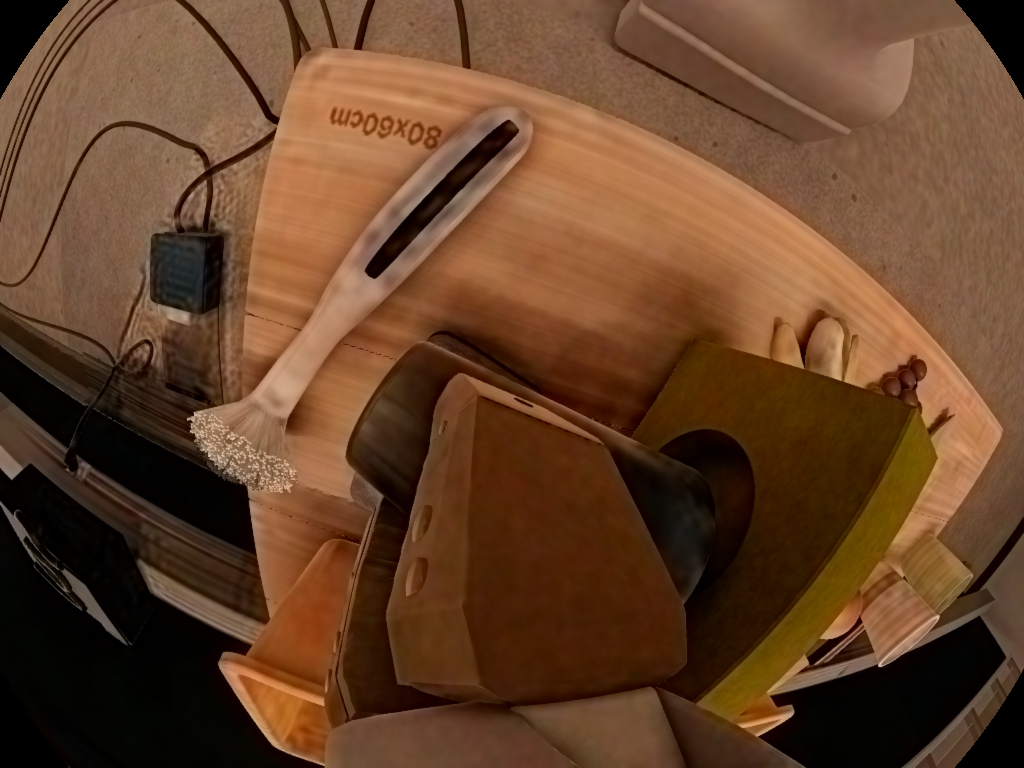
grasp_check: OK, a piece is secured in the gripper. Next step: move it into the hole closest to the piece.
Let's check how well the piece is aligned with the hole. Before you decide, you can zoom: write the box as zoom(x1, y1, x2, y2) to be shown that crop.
zoom(150, 138, 780, 768)
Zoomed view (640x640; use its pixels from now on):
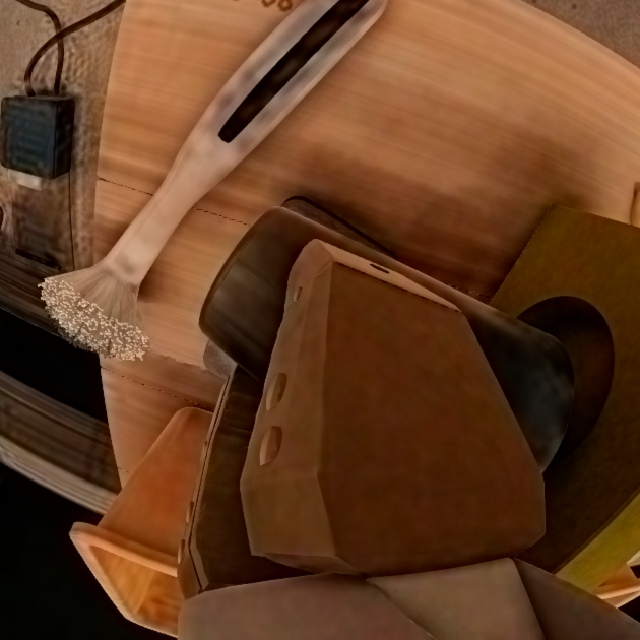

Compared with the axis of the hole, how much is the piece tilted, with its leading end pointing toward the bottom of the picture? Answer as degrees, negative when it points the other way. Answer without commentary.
3

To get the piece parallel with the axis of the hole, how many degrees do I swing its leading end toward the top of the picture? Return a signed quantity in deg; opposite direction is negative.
3

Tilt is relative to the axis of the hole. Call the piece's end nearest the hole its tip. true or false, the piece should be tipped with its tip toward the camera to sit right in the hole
false

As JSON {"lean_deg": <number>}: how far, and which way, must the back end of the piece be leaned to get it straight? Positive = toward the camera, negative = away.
{"lean_deg": 7}

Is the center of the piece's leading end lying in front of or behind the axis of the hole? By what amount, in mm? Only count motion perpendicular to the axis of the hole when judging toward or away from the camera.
In front, 4.9 mm

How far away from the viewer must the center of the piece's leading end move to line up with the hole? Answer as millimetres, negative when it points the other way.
4.9
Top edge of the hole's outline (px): (570, 294)
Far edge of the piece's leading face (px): (458, 398)
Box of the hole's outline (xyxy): [469, 296, 614, 475]
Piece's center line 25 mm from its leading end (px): (444, 394)
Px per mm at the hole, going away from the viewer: 1.6
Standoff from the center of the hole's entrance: 11.7 mm
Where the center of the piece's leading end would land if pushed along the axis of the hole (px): (517, 430)
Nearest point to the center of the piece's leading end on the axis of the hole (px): (513, 371)
